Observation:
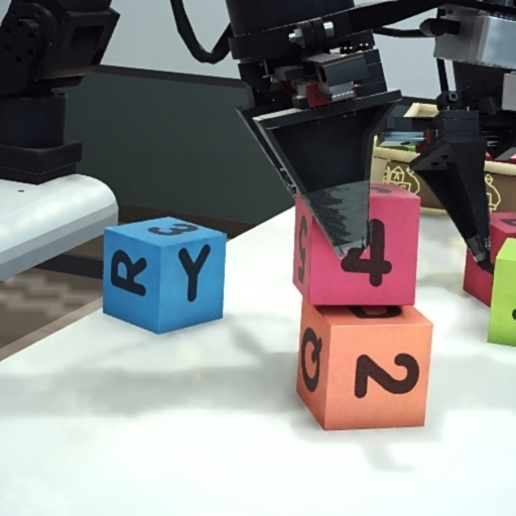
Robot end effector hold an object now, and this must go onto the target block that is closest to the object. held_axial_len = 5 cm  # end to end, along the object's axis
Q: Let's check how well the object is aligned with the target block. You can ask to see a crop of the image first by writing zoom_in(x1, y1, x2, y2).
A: zoom_in(220, 200, 500, 480)
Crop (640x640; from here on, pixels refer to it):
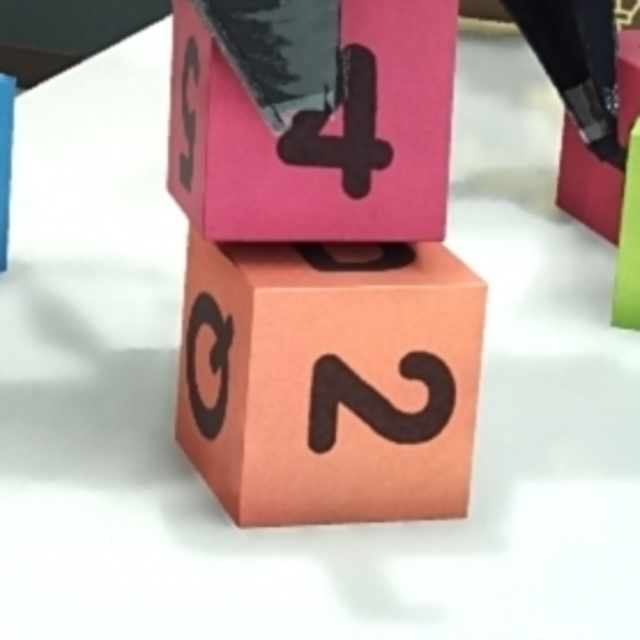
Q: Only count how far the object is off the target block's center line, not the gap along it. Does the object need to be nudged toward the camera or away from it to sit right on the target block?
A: Toward it
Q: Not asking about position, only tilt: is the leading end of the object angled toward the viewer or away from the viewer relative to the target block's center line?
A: toward
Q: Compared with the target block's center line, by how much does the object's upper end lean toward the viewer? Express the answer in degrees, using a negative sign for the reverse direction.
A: -5
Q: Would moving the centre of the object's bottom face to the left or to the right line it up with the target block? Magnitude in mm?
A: right, 7.4 mm
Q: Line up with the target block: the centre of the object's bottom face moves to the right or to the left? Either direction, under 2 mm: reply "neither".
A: right
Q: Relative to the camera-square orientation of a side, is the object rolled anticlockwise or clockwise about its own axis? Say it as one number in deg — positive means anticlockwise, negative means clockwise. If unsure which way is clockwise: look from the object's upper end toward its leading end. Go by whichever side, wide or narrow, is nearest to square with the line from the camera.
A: 12
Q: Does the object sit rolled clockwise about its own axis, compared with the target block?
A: yes
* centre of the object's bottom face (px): [301, 216]
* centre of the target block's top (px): [334, 247]
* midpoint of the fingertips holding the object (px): [282, 121]
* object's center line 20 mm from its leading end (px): [305, 121]
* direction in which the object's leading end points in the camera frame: [-0.03, 0.98, 0.18]
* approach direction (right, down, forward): [-0.05, 0.96, 0.26]
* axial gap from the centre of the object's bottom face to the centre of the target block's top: 3.9 mm
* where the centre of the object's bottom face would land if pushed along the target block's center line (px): [299, 234]
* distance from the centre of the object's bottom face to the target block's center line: 10.8 mm
